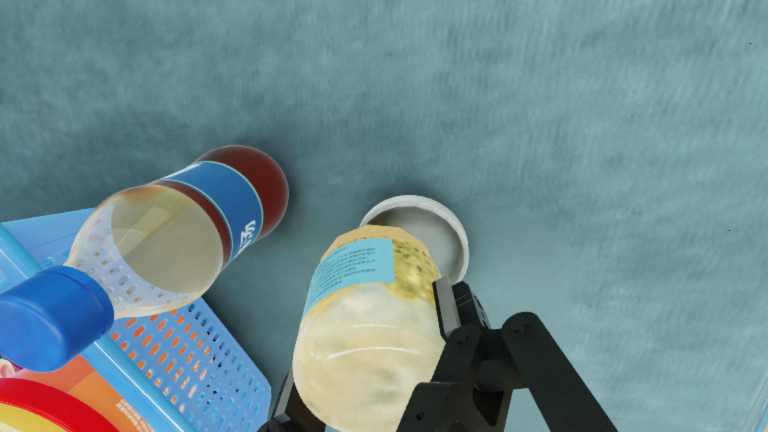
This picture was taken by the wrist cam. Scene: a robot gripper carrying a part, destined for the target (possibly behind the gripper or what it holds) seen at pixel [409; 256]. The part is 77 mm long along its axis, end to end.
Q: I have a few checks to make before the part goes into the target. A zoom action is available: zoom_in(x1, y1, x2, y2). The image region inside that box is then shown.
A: zoom_in(200, 72, 560, 432)
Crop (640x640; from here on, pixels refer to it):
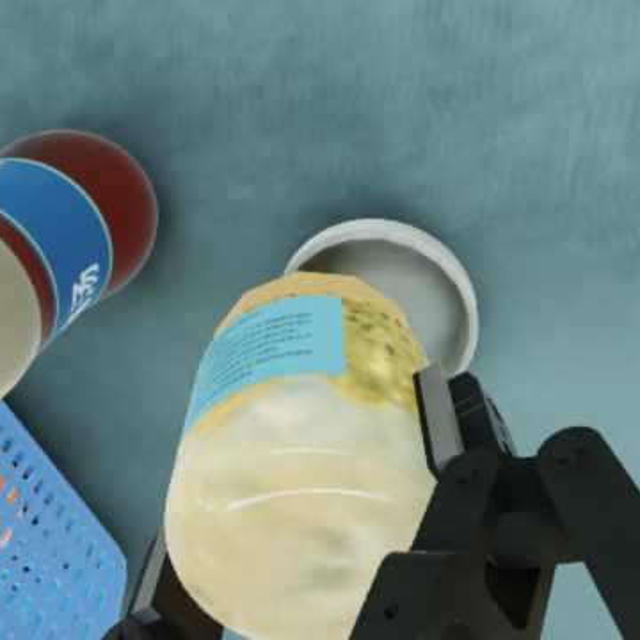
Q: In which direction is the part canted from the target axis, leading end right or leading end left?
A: Left
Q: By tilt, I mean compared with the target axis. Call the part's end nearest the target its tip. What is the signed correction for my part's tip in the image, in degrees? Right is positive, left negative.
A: 10°
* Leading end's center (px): (315, 362)
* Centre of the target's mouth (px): (371, 327)
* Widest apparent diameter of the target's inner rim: 192 px
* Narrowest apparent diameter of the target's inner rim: 168 px
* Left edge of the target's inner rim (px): (279, 302)
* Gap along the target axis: 2.68 cm
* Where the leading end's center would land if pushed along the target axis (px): (328, 322)
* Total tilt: 11°
